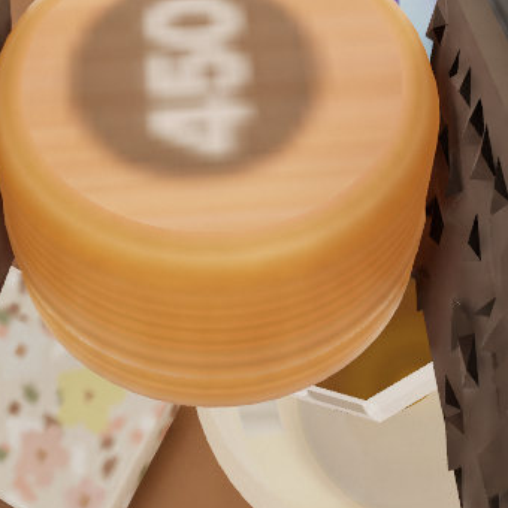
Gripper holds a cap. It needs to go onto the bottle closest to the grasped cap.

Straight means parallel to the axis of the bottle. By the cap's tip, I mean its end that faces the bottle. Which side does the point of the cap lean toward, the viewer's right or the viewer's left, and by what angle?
The viewer's left, 11.3°

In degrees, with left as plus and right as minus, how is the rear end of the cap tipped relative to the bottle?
-11.3°

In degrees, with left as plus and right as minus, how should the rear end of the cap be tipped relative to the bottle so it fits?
+11.3°

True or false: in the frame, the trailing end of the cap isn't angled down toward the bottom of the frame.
True

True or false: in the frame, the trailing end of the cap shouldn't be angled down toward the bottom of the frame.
False

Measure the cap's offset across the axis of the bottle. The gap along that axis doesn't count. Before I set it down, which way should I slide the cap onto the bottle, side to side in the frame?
Right

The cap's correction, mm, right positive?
7 mm

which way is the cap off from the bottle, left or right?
left
